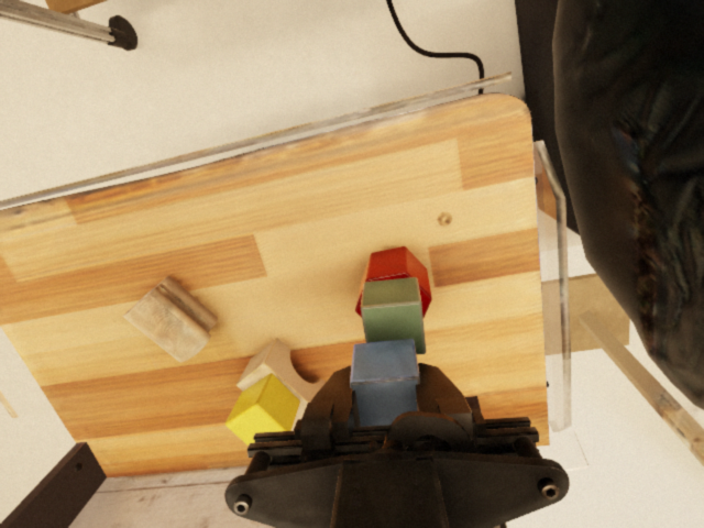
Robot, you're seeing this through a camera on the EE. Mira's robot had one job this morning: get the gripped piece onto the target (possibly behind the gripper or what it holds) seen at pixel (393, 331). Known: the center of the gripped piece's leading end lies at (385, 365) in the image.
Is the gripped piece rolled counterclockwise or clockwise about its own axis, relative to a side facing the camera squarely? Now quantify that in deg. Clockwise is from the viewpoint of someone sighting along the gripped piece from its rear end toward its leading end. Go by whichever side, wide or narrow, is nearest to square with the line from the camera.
clockwise, 2 degrees
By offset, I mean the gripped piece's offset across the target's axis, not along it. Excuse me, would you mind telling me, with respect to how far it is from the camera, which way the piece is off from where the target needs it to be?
Too far from the camera
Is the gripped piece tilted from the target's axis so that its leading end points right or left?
left
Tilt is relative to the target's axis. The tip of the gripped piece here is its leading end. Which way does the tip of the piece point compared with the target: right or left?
Left
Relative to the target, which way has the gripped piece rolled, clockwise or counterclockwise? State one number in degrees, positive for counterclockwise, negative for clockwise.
-1
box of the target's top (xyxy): [359, 301, 425, 358]
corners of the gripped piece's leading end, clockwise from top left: (353, 342), (413, 337), (416, 386), (359, 391)
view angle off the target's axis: 32 degrees
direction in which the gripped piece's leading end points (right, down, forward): [0.00, -0.36, 0.93]
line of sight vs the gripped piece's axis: 37 degrees
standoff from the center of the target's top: 2.8 mm
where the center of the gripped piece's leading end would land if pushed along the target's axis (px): (385, 361)
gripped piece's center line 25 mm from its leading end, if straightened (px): (385, 401)
